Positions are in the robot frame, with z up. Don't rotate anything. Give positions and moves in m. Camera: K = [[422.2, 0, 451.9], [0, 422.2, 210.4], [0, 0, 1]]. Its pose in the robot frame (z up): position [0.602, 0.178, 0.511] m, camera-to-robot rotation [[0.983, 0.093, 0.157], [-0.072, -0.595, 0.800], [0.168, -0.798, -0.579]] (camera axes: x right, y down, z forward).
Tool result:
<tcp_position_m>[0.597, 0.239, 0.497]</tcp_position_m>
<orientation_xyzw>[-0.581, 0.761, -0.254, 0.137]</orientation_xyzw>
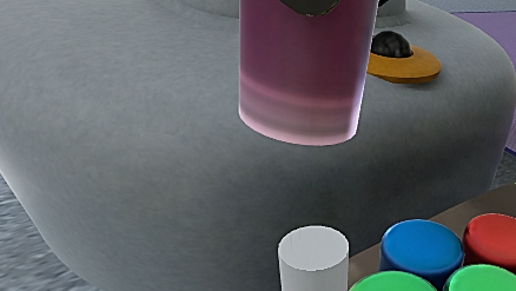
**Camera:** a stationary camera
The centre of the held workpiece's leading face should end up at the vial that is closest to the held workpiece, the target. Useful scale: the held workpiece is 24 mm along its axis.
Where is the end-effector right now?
[0.597, 0.239, 0.497]

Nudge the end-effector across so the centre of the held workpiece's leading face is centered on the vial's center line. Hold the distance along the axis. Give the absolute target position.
[0.599, 0.238, 0.497]
